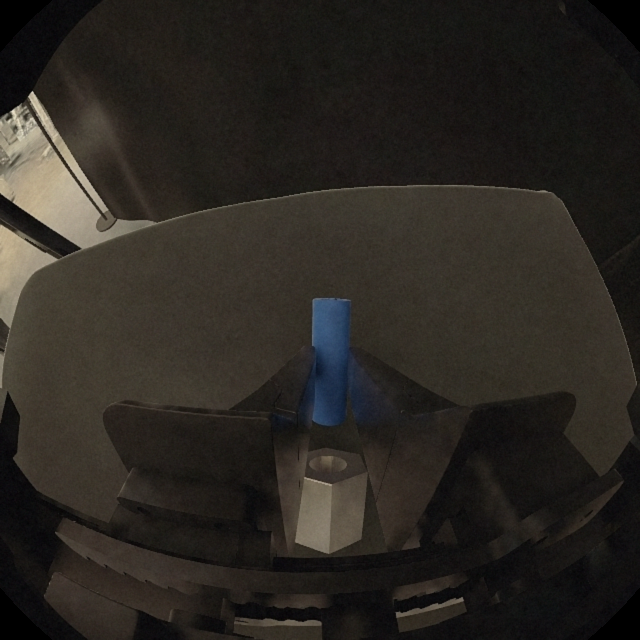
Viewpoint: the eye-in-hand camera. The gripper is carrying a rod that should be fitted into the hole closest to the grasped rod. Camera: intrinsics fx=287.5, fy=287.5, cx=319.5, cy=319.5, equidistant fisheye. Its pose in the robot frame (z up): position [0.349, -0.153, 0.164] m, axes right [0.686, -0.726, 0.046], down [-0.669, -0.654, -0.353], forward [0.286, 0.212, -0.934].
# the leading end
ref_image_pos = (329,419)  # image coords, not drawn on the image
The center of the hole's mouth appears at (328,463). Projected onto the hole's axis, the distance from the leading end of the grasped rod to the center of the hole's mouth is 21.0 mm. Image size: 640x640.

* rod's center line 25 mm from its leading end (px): (330,363)
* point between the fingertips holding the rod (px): (327,359)
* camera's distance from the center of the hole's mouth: 13.1 cm
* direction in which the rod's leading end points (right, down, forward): [-0.02, 0.99, 0.15]
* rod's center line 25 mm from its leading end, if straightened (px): (330,361)
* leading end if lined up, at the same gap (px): (329,420)
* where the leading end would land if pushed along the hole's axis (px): (327,463)
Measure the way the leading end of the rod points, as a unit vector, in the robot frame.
[-0.63, -0.60, -0.49]
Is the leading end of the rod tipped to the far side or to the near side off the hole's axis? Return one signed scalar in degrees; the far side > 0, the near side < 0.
9
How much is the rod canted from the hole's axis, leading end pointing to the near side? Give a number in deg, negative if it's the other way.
-9
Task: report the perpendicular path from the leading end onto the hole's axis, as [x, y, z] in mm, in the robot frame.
[-0.1, -0.2, 0.6]
